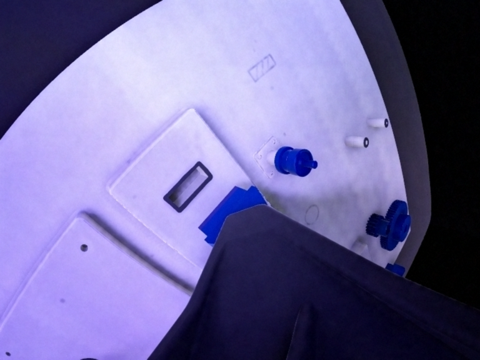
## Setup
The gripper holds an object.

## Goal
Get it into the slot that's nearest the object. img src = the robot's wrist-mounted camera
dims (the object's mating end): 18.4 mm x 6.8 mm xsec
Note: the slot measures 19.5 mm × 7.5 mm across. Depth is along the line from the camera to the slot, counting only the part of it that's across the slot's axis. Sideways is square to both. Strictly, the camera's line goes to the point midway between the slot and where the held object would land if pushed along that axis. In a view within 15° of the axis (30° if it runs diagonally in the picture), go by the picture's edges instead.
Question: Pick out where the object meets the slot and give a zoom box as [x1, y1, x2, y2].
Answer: [150, 140, 260, 250]
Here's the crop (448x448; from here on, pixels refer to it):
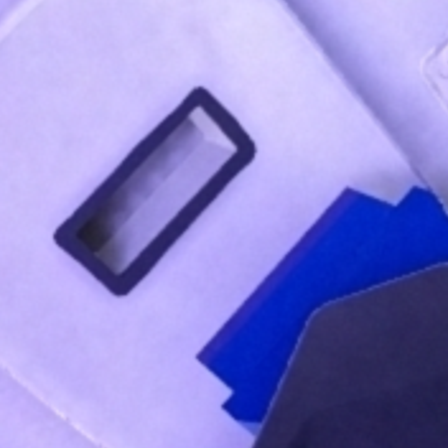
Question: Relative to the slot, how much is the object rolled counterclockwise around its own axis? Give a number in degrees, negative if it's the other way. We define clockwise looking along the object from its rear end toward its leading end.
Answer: +1
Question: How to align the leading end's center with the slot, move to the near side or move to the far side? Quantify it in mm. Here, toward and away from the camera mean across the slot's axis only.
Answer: 2.2 mm to the near side
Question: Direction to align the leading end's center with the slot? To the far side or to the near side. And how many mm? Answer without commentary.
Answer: 2.2 mm to the near side
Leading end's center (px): (296, 295)
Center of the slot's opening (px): (159, 191)
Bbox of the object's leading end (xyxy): [194, 185, 391, 403]
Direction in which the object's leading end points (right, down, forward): [-0.53, -0.18, 0.83]
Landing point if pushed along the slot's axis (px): (168, 214)
